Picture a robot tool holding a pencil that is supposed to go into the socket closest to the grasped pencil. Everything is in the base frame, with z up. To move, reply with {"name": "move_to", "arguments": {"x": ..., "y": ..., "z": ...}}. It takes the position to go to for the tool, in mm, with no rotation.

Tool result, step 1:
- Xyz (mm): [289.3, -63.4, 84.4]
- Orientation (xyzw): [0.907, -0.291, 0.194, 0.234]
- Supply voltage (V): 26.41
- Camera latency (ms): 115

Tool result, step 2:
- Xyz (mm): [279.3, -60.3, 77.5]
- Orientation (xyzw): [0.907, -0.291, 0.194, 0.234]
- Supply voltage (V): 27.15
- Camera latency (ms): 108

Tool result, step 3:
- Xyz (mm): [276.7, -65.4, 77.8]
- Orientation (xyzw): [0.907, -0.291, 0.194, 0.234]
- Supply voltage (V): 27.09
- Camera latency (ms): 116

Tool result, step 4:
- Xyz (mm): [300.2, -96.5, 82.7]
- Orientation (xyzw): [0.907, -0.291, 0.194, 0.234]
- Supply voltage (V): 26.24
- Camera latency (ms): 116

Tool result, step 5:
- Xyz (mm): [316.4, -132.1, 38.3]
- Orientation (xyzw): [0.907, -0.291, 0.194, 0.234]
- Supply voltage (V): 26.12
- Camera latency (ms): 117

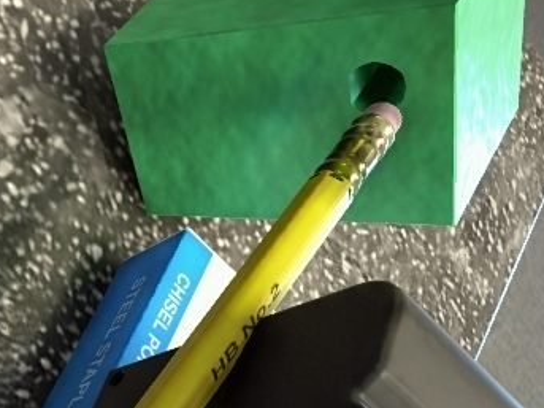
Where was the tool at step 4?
[300.2, -96.5, 82.7]
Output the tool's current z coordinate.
38.3
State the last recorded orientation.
[0.907, -0.291, 0.194, 0.234]
